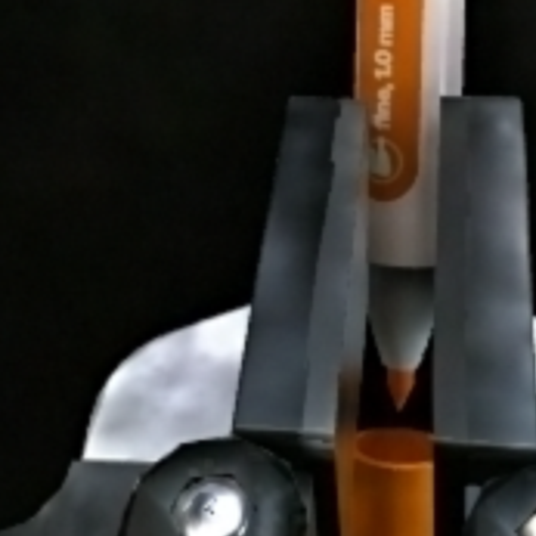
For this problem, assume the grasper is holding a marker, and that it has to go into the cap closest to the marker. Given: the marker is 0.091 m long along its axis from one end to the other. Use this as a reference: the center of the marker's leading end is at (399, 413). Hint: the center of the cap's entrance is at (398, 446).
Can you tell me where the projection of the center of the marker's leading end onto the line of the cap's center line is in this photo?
(398, 421)
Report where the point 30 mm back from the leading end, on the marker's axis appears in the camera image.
(407, 113)
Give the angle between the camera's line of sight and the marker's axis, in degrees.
69°
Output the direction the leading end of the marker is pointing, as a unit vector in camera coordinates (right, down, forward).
[-0.02, 1.00, 0.04]
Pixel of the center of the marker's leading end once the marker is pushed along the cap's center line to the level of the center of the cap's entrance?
(398, 437)
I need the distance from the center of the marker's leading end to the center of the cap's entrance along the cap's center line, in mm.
2.4 mm
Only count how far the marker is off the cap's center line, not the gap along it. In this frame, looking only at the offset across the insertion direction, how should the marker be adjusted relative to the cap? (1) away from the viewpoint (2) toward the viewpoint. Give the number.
2
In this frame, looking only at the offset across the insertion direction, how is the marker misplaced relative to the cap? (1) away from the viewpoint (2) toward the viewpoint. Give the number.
1
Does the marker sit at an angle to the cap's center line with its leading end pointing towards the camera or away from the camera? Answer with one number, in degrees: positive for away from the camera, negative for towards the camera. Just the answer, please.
+1
